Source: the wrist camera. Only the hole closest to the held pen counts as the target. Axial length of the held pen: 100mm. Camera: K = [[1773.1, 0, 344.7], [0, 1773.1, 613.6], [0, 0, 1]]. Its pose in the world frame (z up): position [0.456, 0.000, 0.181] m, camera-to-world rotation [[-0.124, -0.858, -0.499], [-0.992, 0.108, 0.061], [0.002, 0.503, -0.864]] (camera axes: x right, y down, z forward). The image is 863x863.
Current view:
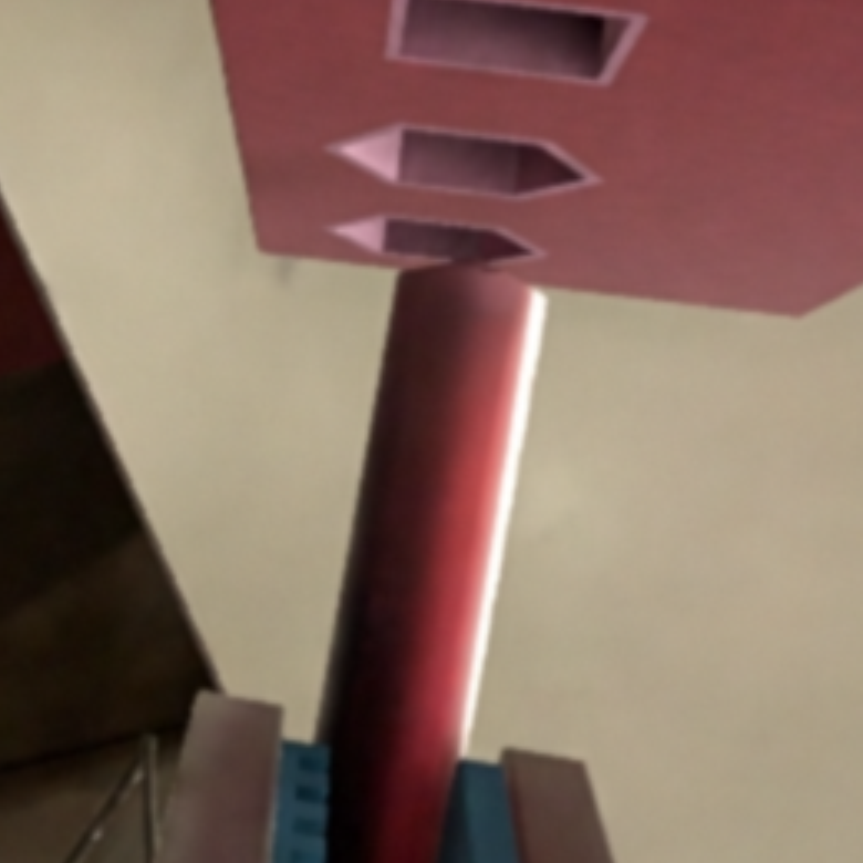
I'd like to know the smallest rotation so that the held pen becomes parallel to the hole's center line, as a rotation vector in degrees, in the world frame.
[1, -3, 3]

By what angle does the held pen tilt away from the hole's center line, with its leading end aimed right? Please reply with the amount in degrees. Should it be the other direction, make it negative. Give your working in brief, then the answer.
Leading end at (476, 256)
30 mm back along its center line: (400, 686)
If it were straight, that would be at (425, 689)
The difference has a component of 25.1 px left
At about 14.56 px/mm, that's 25.1 / 14.56 = 1.7 mm
Its tail end leans asin(1.7 / 30) = 3° that way, so its leading end points right
Answer: 3

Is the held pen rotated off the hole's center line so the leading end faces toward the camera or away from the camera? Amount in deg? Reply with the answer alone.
away, 3°

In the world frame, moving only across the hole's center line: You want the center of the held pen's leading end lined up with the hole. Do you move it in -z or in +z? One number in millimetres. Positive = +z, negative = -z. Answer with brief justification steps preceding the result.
Move right ≈ -1.6 mm, along [-0.20, -0.97, 0.10]
Move away from the camera ≈ -6.0 mm, along [-0.49, 0.01, -0.87]
z: -1.6 × 0.1 + -6.0 × -0.87 = 5.1 mm
Answer: 5.1

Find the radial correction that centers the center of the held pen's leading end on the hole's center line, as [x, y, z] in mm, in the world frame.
[3.2, 1.5, 5.0]

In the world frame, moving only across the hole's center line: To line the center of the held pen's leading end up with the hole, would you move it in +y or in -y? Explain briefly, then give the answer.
Move right ≈ -1.6 mm, along [-0.20, -0.97, 0.10]
Move away from the camera ≈ -6.0 mm, along [-0.49, 0.01, -0.87]
y: -1.6 × -0.97 + -6.0 × 0.01 = 1.5 mm
Answer: +y

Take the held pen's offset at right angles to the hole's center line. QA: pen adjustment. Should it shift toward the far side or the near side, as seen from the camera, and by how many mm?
Near side, 6.0 mm

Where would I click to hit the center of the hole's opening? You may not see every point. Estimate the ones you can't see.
(463, 164)

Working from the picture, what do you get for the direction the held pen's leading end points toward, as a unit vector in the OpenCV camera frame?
[0.18, -0.98, 0.02]

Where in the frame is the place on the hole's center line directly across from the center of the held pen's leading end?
(454, 237)

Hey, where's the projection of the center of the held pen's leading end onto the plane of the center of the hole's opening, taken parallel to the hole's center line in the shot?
(484, 187)
